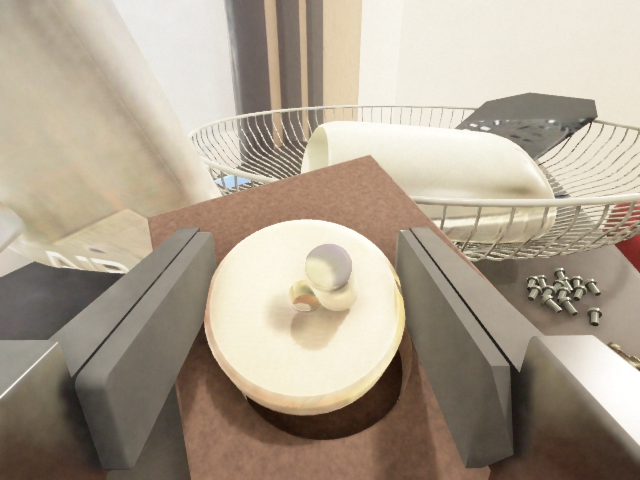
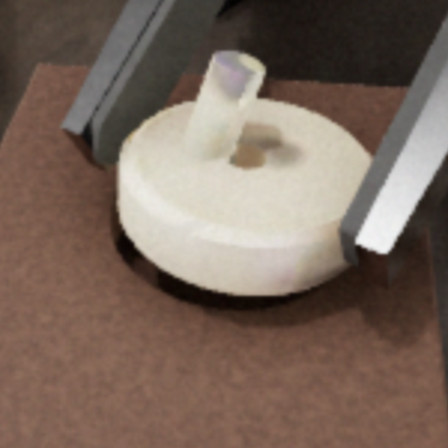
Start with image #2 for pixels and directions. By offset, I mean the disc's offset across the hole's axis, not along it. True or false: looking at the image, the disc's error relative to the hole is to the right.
True

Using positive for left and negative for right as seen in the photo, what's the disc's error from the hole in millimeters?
-2.0 mm

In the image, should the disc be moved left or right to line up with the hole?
Left

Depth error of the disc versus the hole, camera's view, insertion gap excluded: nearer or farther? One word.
nearer

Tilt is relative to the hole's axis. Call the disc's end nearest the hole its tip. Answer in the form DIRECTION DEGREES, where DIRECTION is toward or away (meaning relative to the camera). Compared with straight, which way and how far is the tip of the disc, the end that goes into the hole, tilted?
toward 6

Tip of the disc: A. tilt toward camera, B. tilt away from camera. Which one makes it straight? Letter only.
B

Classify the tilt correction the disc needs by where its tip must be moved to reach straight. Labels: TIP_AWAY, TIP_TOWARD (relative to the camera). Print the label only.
TIP_AWAY

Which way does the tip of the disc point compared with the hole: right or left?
Left

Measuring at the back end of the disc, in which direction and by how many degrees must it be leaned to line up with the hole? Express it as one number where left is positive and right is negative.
+2°

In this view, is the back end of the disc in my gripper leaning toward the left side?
No
